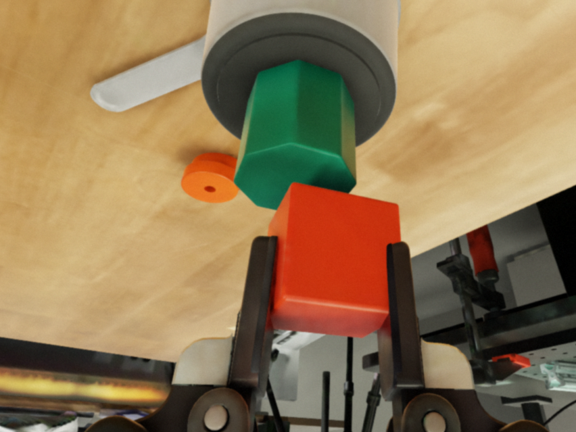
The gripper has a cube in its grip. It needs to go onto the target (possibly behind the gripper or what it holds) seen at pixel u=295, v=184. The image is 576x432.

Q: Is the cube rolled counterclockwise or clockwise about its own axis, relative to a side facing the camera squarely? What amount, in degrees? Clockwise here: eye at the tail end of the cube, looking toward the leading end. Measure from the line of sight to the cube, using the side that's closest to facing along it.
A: Clockwise, 19°
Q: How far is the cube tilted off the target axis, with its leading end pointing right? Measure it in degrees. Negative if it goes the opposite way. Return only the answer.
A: 1
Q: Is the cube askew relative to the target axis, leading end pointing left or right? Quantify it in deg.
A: Right, 1°
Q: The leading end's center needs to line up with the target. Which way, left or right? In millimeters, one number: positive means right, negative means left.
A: -11.7
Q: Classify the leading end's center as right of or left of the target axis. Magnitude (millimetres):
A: Right, 11.7 mm
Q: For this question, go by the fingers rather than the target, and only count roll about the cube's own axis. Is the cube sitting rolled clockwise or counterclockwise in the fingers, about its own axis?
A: Clockwise
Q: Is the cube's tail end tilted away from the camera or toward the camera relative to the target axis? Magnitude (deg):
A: Away, 2°
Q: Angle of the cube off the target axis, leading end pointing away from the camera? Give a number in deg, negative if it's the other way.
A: -2
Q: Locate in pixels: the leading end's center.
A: (331, 213)
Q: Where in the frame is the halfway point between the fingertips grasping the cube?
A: (329, 252)
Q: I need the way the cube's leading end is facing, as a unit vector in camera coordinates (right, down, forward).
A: [0.01, -0.83, 0.56]
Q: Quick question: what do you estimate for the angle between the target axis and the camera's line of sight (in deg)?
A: 55°
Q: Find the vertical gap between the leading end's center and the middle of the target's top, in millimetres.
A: 10.8 mm
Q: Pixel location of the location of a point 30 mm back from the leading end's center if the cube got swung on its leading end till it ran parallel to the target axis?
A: (330, 309)
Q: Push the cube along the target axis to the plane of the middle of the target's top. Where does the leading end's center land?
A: (331, 184)
